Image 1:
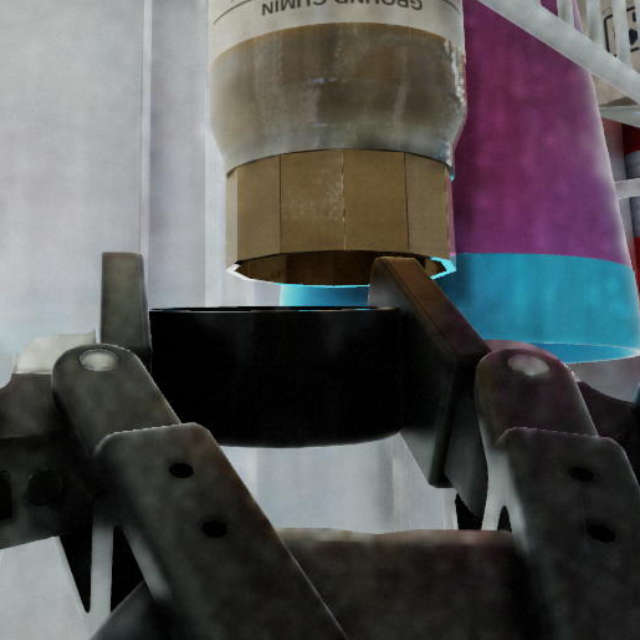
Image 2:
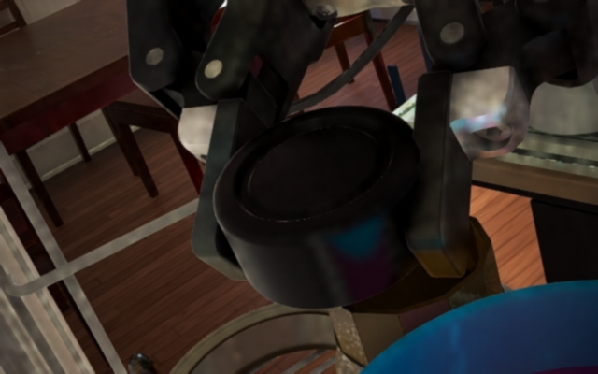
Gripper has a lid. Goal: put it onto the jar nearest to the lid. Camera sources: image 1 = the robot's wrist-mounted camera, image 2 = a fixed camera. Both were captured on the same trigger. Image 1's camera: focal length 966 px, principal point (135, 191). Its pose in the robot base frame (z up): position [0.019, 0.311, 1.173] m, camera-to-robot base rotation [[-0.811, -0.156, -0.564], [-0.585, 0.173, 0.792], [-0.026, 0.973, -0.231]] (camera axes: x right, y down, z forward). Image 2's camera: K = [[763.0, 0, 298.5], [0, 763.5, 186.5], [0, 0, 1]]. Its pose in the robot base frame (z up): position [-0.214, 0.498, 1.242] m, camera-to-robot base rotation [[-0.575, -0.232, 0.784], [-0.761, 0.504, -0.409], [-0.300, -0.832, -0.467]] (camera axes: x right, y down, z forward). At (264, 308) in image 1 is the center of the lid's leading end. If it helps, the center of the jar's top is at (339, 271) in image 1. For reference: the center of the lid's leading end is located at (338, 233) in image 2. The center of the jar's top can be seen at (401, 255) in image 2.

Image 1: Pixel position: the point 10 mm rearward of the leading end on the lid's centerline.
(266, 369)
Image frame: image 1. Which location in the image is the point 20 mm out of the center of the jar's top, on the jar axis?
(342, 393)
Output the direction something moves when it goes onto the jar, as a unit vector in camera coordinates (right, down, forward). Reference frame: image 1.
[0.03, -0.97, 0.23]
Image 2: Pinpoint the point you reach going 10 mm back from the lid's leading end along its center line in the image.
(325, 198)
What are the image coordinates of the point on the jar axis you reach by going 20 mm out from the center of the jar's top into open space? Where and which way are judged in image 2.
(378, 176)
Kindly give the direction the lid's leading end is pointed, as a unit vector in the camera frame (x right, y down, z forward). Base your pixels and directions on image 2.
[0.30, 0.76, 0.58]
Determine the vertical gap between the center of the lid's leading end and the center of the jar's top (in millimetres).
6.6 mm
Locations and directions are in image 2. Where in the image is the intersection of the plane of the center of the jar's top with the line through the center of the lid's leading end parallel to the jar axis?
(346, 257)
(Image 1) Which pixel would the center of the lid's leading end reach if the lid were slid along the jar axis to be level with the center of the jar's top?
(264, 269)
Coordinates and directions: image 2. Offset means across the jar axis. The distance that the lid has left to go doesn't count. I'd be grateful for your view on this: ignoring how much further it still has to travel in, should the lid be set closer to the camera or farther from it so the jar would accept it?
closer
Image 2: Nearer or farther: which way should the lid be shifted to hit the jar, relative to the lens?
Nearer
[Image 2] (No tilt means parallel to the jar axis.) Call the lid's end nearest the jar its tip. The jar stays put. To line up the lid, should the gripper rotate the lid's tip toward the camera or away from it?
Rotate the tip 8° toward the camera.
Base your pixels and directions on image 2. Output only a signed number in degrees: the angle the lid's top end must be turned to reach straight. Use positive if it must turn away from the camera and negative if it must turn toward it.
8
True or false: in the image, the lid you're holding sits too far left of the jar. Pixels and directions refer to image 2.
True
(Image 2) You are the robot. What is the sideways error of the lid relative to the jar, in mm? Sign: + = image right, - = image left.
-11.5 mm
